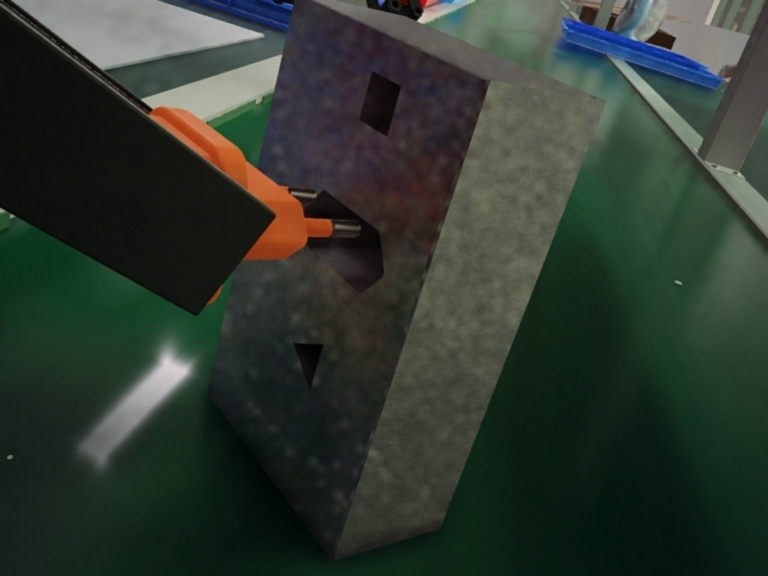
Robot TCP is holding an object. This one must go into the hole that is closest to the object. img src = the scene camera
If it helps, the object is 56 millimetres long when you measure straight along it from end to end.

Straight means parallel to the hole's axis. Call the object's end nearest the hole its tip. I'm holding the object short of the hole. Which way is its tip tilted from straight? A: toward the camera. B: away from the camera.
B
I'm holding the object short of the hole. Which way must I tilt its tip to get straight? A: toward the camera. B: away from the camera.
A
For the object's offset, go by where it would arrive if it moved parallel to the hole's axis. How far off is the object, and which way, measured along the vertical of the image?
6.5 mm toward the top
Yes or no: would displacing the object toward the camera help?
Yes
